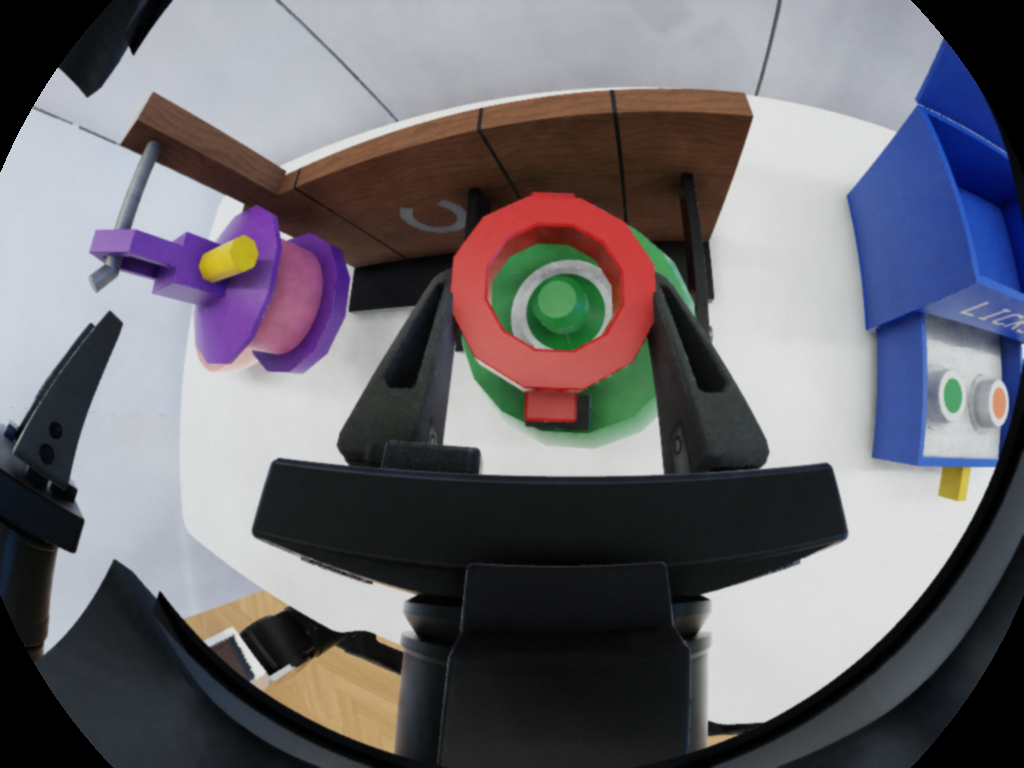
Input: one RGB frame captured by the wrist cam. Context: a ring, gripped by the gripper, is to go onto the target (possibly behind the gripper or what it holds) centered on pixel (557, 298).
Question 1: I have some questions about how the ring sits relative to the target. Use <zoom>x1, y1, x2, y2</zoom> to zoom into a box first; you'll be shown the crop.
<zoom>390, 160, 700, 470</zoom>
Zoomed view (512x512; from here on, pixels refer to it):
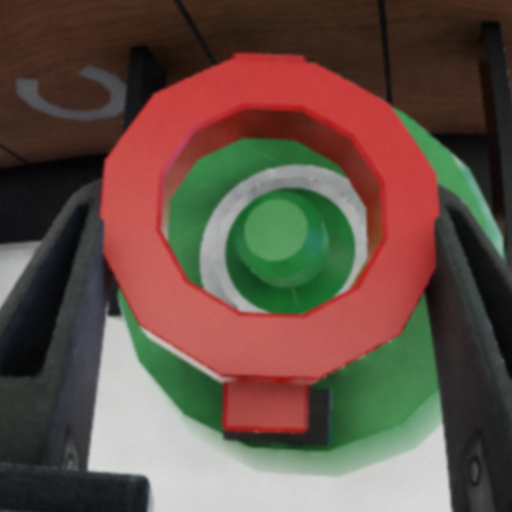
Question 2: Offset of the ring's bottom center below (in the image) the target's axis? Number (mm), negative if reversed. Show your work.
Bottom at [268, 229], target at [276, 229]
Gap along the axis ≈ 10.3 mm
Pushed straight on, it lands at [277, 242]
Its miss has a component of 13.6 px toward the bottom of the picture
Scale that way ≈ 4.44 px/mm
Offset = 13.6 / 4.44 = 3.1 mm
Answer: 3.1
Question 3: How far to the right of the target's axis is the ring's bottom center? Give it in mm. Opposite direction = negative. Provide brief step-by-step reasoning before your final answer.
Bottom at [268, 229], target at [276, 229]
Gap along the axis ≈ 10.3 mm
Pushed straight on, it lands at [277, 242]
Its miss has a component of 1.5 px right
Scale that way ≈ 4.58 px/mm
Offset = 1.5 / 4.58 = 0.3 mm
Answer: 0.3
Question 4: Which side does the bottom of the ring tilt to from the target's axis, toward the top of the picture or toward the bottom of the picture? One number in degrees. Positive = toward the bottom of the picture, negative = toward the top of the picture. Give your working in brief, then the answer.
Bottom at [268, 229]
10 mm back along its center line: [271, 211]
If it were straight, that would be at [257, 213]
The difference has a component of 1.6 px toward the top of the picture
At about 5.11 px/mm, that's 1.6 / 5.11 = 0.3 mm
Its rear end leans asin(0.3 / 10) = 2° that way, so its bottom points toward the bottom of the picture
Answer: 2
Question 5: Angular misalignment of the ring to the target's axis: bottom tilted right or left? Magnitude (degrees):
15 degrees left
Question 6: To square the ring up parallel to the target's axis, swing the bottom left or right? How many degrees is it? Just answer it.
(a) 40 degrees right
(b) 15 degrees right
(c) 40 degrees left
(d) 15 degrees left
b
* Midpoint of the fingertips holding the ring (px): [269, 198]
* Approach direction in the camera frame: [0.30, 0.07, 0.95]
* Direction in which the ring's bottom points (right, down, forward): [0.04, 0.11, 0.99]
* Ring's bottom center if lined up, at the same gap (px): [266, 214]
